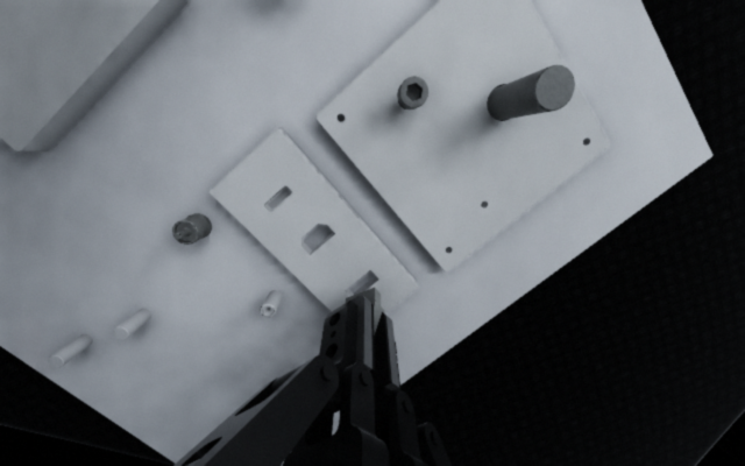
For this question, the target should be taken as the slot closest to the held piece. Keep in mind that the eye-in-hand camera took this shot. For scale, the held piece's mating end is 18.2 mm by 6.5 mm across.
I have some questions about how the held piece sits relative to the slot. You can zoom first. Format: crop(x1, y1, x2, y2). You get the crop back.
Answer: crop(300, 230, 420, 350)
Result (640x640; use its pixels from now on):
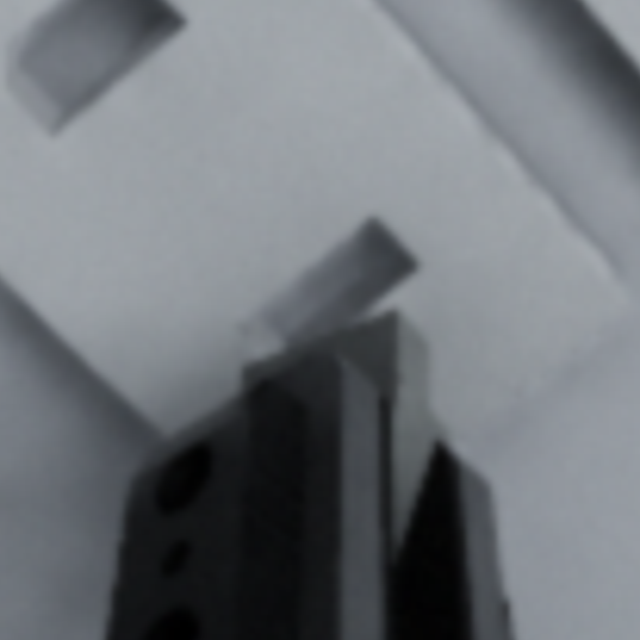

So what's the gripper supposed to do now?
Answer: Tilt the held piece's rear end 6 deg right and 20 deg to the near side, pivoting on its leading end. Roll it 10 deg counterclockwise, as seen from its rear end. Move the held piece 1.6 mm to the near side. Then slide it straight in.

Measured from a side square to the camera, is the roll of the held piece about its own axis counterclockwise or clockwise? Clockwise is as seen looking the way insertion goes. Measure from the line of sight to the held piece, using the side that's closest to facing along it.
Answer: counterclockwise
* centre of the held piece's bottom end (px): [335, 357]
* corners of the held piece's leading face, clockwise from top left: [241, 366], [399, 307], [430, 347], [275, 404]
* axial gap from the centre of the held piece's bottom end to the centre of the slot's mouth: 10.2 mm
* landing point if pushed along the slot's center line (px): [332, 311]
